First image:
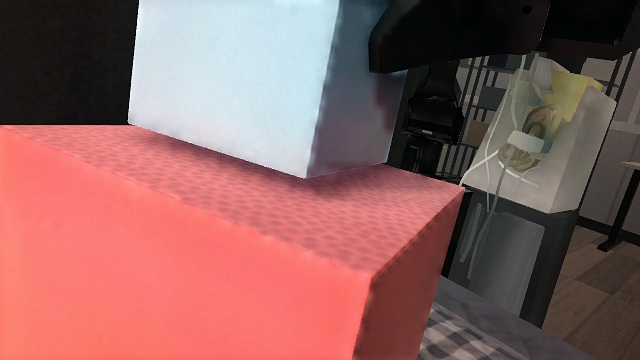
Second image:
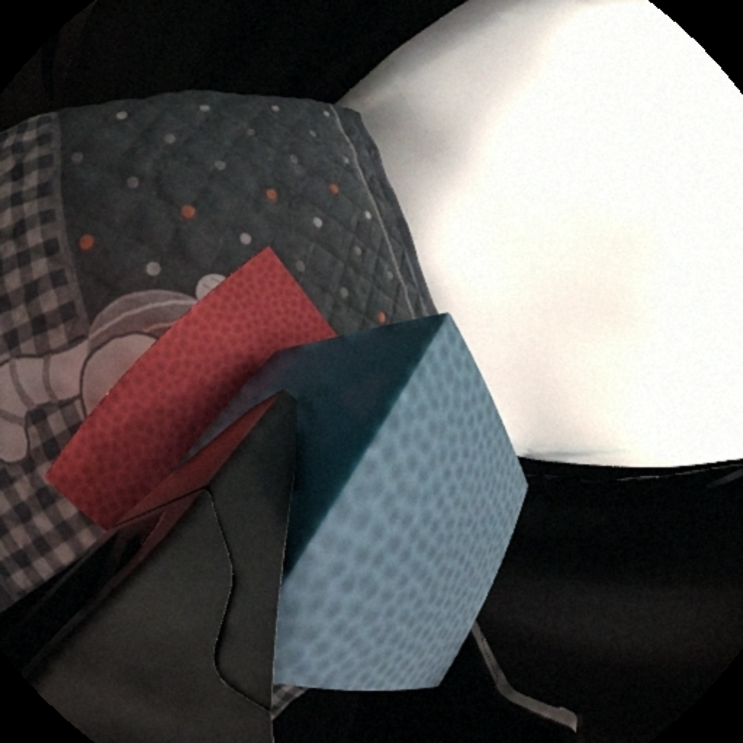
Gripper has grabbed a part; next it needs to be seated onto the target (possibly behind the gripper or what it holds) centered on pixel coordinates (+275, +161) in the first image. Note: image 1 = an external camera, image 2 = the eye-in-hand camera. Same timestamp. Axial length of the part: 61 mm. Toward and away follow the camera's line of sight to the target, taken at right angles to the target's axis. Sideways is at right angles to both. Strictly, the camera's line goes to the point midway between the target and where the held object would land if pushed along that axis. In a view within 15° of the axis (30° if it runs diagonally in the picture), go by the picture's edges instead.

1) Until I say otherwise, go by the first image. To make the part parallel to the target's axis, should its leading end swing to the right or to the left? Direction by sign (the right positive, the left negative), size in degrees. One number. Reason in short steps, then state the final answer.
Leading end at [270, 145]
30 mm back along its center line: [287, 48]
If it were straight, that would be at [287, 48]
The difference has a component of 0.3 px to the right
At about 3.35 px/mm, that's 0.3 / 3.35 = 0.1 mm
Its tail end leans asin(0.1 / 30) = 0° that way
Answer: 0

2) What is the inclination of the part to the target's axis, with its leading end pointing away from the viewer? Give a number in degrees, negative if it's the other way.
-1

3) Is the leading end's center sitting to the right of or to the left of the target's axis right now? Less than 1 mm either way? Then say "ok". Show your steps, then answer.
Leading end at [270, 145], target at [275, 161]
Gap along the axis ≈ 3.3 mm
Pushed straight on, it lands at [269, 155]
Its miss has a component of 7.2 px to the left
Scale that way ≈ 3.25 px/mm
Offset = 7.2 / 3.25 = 2.2 mm
Answer: left

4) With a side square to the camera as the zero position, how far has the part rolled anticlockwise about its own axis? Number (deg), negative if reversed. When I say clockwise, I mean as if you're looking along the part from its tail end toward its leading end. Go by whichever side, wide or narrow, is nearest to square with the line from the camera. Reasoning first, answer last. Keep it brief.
Across its leading end, its midline runs from [201, 125] to [354, 169]
Square to the camera, that would run from [175, 128] to [360, 162]
So it's rolled about 33° clockwise
Answer: -33

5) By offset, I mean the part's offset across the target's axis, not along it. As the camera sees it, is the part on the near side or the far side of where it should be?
the far side

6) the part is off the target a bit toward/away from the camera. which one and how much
away, 7.6 mm
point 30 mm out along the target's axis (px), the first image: [293, 60]
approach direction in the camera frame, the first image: [-0.19, 0.95, 0.23]
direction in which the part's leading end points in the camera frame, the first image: [-0.20, 0.96, 0.21]
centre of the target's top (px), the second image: [272, 458]
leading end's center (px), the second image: [280, 484]
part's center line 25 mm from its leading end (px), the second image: [328, 506]
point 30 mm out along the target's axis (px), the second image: [329, 476]
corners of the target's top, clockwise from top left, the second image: [269, 243], [413, 432], [298, 630], [41, 479]
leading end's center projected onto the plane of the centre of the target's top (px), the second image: [275, 482]

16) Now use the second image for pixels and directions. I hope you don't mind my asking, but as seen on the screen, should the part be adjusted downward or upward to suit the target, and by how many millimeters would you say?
Upward, 6.7 mm

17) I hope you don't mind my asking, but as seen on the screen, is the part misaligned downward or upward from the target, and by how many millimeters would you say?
Downward, 6.7 mm

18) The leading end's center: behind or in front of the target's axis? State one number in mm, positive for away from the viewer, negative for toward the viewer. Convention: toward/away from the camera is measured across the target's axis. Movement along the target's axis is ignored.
4.2

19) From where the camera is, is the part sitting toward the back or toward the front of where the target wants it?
back
